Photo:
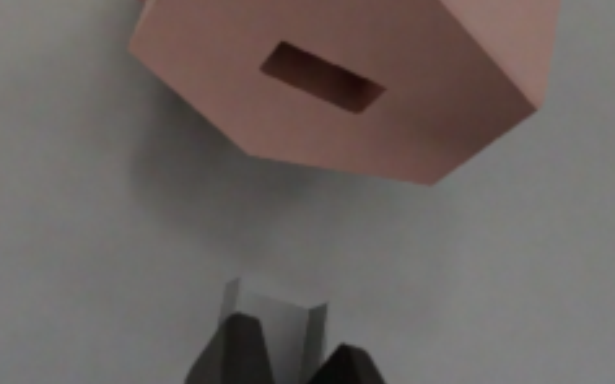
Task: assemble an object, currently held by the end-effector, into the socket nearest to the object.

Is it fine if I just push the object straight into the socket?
Not yet. Tilt the object's back end 6° left and 7° to the near side, pivoting on its leading end. Twist it 3° counterclockwise, as seen from its back end. Shift the object 2.2 mm left and 5.0 mm to the near side. Then slide it straight in.
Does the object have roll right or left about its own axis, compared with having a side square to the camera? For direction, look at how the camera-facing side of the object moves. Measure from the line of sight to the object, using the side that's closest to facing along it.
Right
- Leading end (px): (277, 294)
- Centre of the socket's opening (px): (321, 79)
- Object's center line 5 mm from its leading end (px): (270, 333)
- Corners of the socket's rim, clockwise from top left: (281, 40), (387, 88), (358, 115), (257, 70)
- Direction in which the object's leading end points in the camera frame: [0.20, -0.89, 0.42]
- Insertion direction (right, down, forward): [0.31, -0.80, 0.51]
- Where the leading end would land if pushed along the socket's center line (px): (331, 101)
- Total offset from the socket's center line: 5.4 mm
